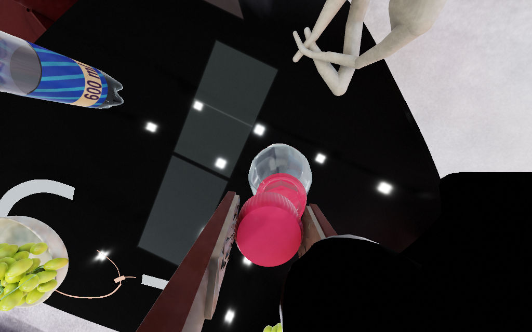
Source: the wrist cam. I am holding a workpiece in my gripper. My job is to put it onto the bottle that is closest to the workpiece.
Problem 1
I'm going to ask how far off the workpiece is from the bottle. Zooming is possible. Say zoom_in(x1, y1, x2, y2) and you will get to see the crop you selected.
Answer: zoom_in(190, 130, 330, 270)
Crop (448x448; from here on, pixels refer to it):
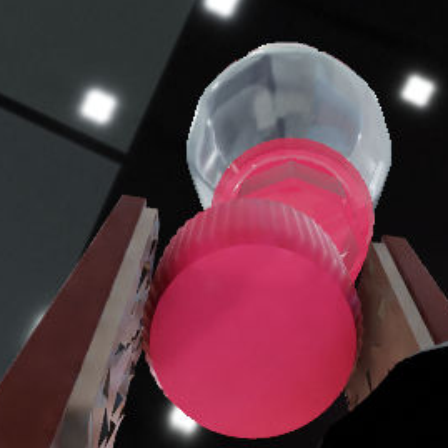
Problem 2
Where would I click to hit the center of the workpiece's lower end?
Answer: (250, 290)
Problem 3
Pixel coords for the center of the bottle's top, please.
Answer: (293, 249)
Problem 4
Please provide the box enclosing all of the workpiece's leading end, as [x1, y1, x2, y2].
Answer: [155, 197, 346, 379]
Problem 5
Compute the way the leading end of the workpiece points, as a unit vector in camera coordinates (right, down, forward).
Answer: [0.00, -0.13, 0.99]
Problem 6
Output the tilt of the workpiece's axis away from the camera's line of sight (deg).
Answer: 25°
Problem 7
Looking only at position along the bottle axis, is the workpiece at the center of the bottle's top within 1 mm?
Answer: No
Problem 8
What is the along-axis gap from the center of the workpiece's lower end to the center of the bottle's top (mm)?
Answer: 6 mm
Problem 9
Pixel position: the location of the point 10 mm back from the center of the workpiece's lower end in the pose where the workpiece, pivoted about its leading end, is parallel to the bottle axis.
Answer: (247, 322)
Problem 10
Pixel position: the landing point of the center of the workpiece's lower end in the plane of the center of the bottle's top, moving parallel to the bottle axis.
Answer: (252, 273)
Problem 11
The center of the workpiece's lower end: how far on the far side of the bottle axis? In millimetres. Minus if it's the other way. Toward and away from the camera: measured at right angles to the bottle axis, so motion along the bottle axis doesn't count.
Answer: 5
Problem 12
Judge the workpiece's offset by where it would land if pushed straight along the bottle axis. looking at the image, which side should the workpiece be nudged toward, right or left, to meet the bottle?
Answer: right
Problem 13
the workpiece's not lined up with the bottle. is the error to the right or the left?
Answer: to the left
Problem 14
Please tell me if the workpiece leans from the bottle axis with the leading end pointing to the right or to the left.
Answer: Left
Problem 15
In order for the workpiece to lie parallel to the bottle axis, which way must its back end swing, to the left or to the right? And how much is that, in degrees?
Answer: Left, 4°
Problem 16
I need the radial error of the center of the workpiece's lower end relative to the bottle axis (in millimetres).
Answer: 8 mm
